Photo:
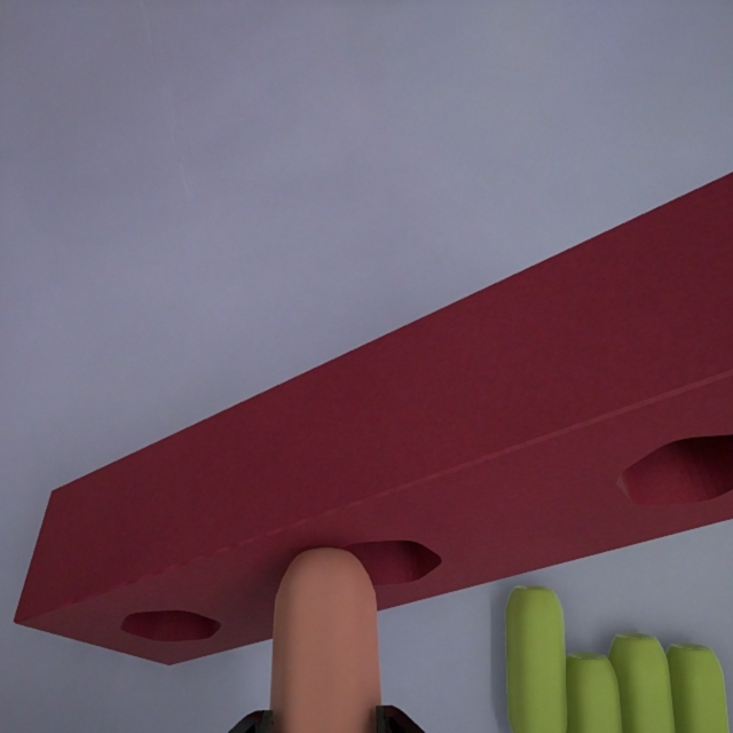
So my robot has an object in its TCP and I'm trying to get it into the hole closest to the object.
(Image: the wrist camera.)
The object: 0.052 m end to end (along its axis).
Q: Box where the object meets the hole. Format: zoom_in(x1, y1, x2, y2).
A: zoom_in(120, 363, 490, 733)
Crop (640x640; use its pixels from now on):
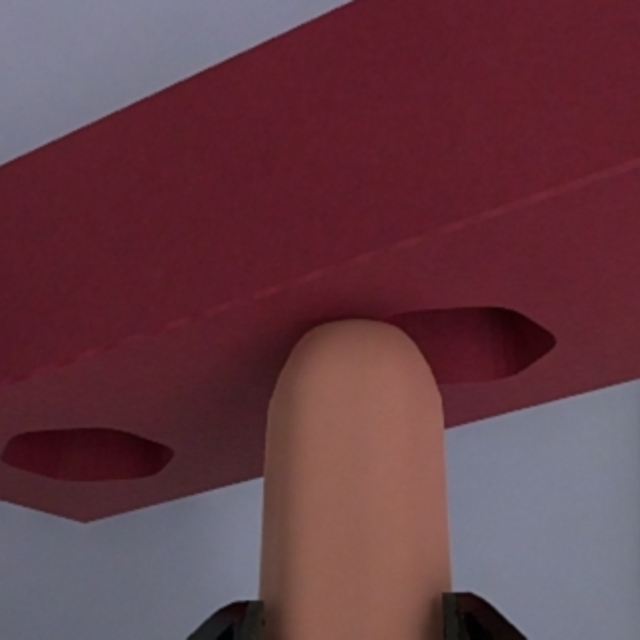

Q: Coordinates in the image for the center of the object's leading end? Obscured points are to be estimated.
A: (355, 340)

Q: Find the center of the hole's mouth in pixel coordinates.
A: (452, 348)

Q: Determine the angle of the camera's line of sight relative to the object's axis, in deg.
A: 66°

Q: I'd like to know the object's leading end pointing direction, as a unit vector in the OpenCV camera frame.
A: [-0.04, -0.76, 0.64]

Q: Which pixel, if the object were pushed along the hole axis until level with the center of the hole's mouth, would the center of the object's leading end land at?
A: (355, 330)

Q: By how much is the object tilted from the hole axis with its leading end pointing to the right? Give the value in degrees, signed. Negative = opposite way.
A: 0

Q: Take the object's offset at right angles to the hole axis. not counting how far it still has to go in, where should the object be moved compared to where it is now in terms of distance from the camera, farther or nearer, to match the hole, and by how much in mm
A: farther, 6 mm

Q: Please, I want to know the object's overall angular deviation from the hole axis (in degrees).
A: 1°
